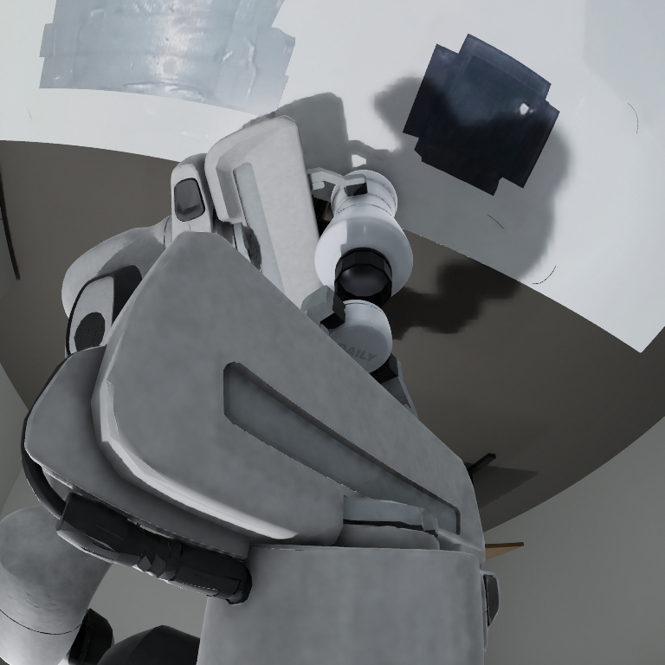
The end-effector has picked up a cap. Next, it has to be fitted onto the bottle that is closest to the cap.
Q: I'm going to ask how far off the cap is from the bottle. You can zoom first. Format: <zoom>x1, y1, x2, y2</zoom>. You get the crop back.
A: <zoom>280, 210, 450, 380</zoom>
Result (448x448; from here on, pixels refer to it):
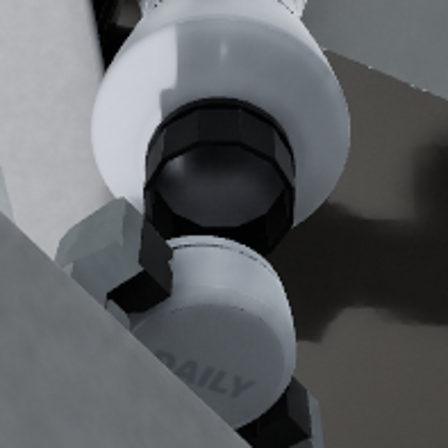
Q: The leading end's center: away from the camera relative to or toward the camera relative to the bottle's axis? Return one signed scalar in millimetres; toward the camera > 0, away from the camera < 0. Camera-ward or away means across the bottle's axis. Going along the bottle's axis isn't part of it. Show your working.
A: Leading end at [193, 315], bottle at [218, 207]
Gap along the axis ≈ 20.5 mm
Pushed straight on, it lands at [195, 258]
Its miss has a component of 51.8 px away from the camera
Scale that way ≈ 3.63 px/mm
Offset = 51.8 / 3.63 = 14.3 mm
Answer: -14.3
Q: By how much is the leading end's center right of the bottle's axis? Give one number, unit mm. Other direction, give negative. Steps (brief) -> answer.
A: Leading end at [193, 315], bottle at [218, 207]
Gap along the axis ≈ 20.5 mm
Pushed straight on, it lands at [195, 258]
Its miss has a component of 21.3 px left
Scale that way ≈ 4.4 px/mm
Offset = 21.3 / 4.4 = 4.8 mm
Answer: -4.8
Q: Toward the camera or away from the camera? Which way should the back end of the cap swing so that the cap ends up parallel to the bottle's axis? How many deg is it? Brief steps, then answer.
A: If it were straight, the cap would be seen about 40° from end-on
It's seen about 37° from end-on
Its back end leans 40 - 37 = 3° toward the camera, so its leading end points away from the camera
Answer: away, 3°
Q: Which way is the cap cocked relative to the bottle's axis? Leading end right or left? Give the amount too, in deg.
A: left, 8°
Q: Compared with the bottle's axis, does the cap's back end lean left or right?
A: right
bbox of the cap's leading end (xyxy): [99, 234, 285, 386]
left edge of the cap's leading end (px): [98, 320]
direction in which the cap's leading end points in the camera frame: [-0.06, -0.59, 0.80]
